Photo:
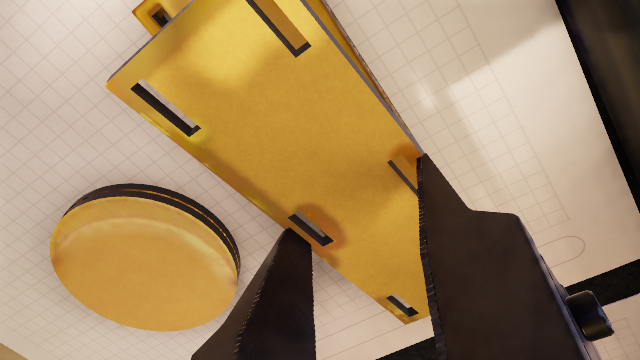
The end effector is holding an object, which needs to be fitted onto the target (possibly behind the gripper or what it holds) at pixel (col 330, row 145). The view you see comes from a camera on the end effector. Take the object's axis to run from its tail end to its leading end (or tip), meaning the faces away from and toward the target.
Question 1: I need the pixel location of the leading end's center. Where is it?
(357, 195)
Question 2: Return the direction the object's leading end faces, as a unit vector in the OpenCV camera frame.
[-0.02, -0.67, 0.74]
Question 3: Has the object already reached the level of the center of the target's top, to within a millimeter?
No
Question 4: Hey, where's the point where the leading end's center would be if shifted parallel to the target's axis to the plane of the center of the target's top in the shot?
(353, 159)
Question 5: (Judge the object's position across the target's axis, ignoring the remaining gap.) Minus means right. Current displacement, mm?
-5.6 mm
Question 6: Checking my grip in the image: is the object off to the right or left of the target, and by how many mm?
Right, 5.6 mm
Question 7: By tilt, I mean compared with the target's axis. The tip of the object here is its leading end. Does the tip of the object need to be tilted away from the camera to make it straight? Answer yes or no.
yes
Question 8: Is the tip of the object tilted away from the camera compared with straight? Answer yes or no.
no
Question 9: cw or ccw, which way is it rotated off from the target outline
ccw
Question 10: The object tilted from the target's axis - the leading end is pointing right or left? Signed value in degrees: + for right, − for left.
-1
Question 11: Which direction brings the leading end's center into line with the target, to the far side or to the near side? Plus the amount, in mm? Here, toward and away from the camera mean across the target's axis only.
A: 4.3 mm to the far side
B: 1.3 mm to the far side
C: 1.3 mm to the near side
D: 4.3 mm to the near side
D
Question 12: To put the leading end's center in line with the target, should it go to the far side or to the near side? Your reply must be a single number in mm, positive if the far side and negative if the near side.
-4.3
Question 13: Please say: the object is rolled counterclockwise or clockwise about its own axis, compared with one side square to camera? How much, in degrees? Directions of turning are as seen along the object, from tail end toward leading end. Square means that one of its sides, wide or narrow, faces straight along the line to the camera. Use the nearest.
30° counterclockwise
